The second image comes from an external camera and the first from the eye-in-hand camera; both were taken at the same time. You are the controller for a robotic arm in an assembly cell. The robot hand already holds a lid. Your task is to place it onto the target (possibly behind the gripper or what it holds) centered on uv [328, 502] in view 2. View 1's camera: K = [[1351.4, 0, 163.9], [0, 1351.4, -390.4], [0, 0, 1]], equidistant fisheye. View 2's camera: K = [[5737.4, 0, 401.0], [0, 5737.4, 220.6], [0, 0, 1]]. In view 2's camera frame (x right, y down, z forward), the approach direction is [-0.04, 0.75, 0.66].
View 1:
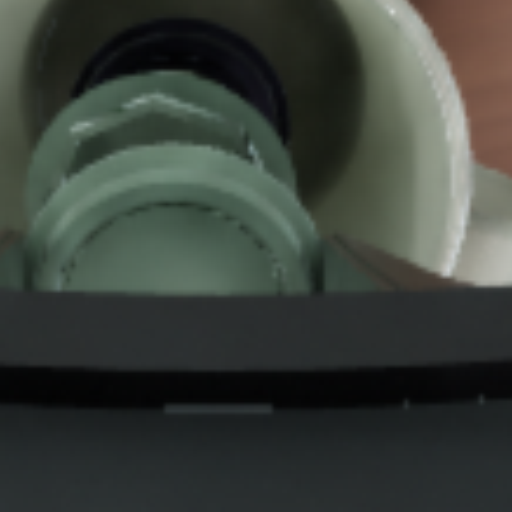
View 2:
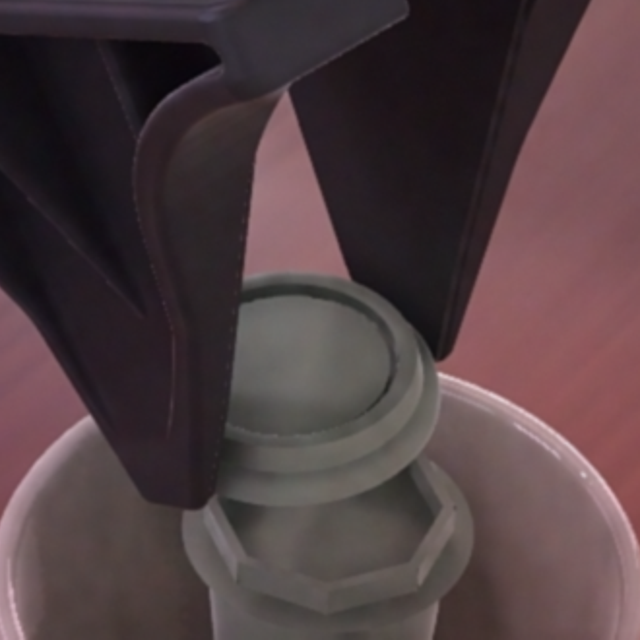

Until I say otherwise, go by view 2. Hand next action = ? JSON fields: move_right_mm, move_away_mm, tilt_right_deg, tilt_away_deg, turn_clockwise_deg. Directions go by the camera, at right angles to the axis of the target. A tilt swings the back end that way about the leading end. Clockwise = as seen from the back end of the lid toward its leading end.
{"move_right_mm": 5.2, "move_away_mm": -1.9, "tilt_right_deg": 3, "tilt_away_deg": 1, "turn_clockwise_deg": 0}
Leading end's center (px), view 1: x=172, y=286
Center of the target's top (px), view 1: x=159, y=212
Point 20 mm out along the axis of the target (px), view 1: x=148, y=260
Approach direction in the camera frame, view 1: [0.06, 0.16, 0.99]
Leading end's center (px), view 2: x=290, y=400
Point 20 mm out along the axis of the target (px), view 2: x=334, y=381
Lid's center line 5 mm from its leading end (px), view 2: x=289, y=370
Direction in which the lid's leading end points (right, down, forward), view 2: [0.01, 0.74, 0.67]
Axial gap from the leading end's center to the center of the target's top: 14.8 mm
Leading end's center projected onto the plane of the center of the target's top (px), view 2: x=286, y=489
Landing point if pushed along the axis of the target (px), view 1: x=178, y=248
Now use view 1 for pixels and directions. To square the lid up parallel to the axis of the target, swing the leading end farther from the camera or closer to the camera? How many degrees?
0°
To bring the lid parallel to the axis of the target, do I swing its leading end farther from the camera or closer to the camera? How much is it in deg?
0°
